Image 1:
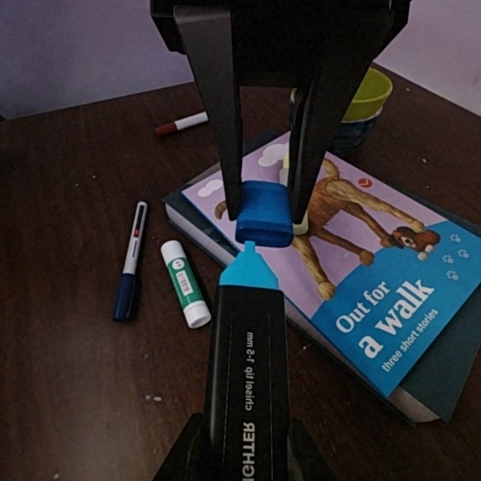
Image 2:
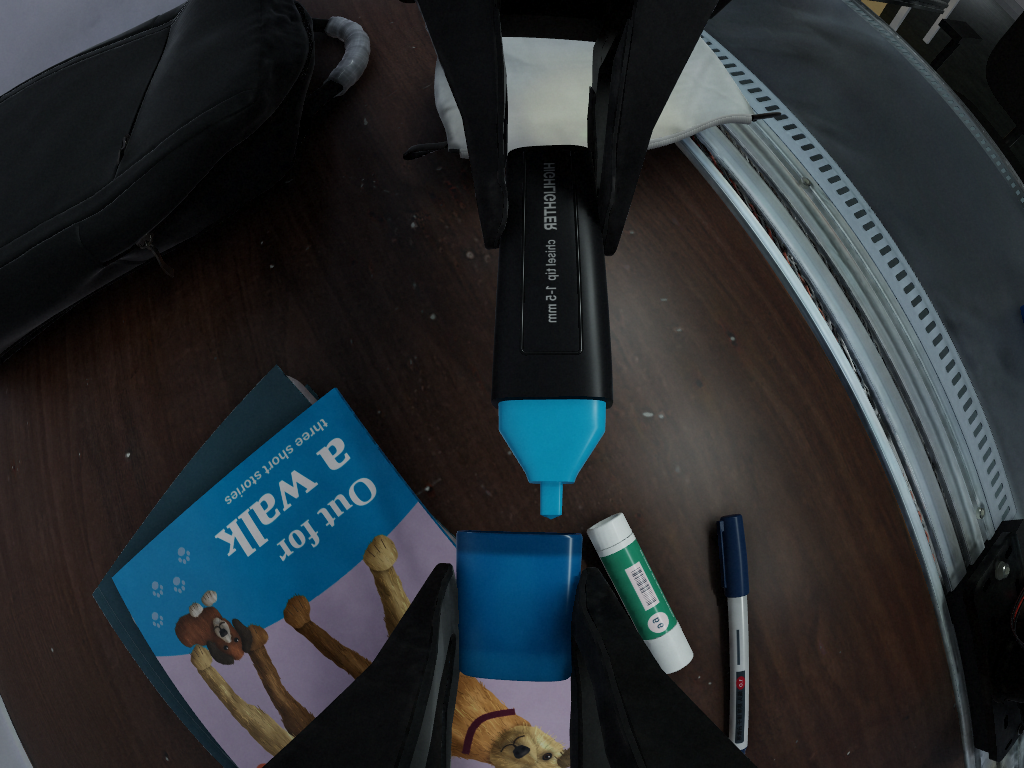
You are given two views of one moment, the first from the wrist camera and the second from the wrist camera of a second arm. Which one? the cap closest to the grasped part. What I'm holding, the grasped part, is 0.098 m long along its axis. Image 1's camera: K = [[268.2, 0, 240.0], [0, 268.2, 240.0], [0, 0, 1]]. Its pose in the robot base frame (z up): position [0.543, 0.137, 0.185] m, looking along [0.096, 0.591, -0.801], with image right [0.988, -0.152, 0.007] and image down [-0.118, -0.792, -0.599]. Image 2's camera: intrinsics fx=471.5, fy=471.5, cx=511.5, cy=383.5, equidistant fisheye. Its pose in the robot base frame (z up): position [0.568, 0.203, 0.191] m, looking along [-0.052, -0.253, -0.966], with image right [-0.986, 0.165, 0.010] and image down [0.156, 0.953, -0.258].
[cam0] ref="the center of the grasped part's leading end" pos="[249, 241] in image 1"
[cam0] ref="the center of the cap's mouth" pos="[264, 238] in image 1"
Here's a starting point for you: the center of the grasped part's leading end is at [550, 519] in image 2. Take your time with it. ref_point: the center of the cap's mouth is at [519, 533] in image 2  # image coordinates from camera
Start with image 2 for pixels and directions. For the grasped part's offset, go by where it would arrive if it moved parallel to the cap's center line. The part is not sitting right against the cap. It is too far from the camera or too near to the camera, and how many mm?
Too near to the camera, by 1.4 mm.
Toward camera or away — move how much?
1.4 mm away from the camera.
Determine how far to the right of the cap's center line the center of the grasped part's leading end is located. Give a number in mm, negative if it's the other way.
6.6
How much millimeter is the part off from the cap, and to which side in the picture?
6.6 mm to the right
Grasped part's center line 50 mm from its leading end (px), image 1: [247, 361]
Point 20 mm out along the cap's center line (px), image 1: [264, 277]
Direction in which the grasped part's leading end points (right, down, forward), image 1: [0.04, -0.82, 0.58]
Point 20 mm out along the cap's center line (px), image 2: [522, 442]
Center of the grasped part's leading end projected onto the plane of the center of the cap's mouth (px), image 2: [550, 533]
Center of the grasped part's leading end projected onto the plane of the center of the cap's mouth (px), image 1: [250, 235]
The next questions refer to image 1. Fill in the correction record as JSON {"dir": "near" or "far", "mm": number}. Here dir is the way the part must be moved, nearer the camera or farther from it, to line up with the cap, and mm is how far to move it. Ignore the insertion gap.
{"dir": "far", "mm": 2.1}
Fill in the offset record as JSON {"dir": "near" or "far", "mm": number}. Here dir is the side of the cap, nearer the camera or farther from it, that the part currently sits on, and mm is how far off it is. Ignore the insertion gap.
{"dir": "near", "mm": 2.1}
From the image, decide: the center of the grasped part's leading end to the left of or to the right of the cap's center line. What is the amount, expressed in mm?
Left, 6.4 mm
